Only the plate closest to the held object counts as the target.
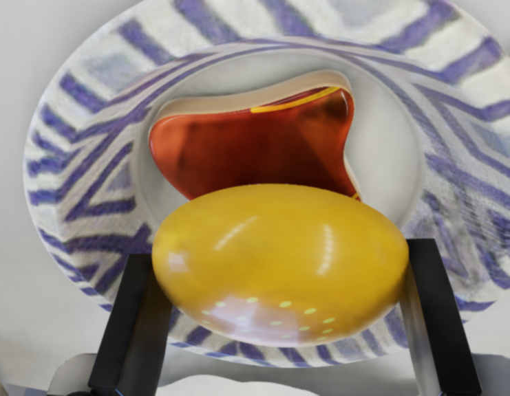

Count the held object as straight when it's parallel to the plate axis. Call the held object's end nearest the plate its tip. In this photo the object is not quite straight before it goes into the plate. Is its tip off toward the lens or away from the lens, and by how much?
Toward the lens, 7°
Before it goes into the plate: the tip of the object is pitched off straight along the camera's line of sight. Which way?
Toward the lens
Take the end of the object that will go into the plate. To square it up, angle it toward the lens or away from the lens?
Away from the lens
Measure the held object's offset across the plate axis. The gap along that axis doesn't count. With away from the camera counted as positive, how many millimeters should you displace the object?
1.4 mm
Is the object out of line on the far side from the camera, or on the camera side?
On the camera side, 1.4 mm.
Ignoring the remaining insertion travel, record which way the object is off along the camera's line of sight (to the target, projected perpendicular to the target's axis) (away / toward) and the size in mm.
Toward, 1.4 mm
